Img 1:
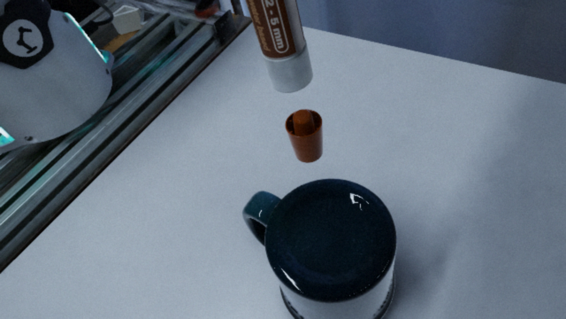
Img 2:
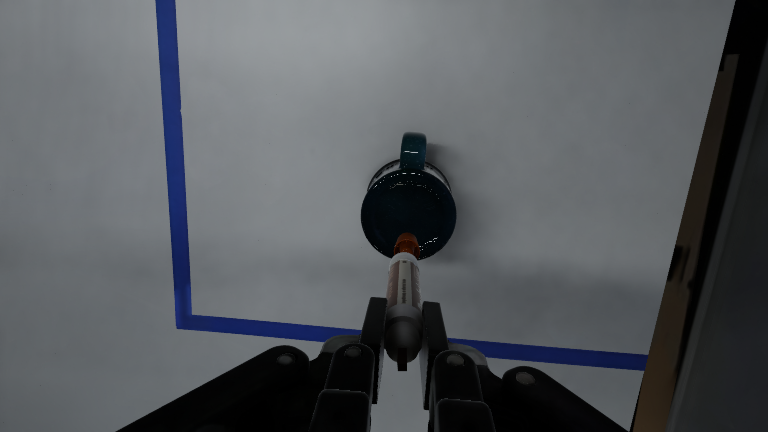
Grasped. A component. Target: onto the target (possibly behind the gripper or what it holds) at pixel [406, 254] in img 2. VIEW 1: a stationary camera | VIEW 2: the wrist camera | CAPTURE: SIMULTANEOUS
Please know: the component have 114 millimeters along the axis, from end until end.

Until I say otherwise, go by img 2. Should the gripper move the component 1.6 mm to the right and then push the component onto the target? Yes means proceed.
No. Tilt the component's tail end 4 degrees away from the viewer, pivoting on its leading end. Then make that move, and push it straight on.
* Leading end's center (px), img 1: (292, 78)
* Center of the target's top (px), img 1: (302, 114)
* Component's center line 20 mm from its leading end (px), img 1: (281, 37)
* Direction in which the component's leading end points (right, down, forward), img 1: [0.23, 0.62, 0.75]
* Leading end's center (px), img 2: (404, 266)
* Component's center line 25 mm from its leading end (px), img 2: (403, 279)
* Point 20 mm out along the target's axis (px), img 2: (406, 264)
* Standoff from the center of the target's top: 23.3 mm
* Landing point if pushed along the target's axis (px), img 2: (404, 253)
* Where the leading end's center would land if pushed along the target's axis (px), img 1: (299, 117)
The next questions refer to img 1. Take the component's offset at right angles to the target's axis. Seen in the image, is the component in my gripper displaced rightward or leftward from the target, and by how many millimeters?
Leftward, 1.3 mm
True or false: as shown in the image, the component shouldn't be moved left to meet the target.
True
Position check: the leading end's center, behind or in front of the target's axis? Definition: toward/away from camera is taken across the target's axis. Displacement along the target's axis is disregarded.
In front
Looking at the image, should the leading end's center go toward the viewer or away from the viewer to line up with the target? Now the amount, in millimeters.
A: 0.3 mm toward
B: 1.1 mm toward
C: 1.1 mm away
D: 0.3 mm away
C
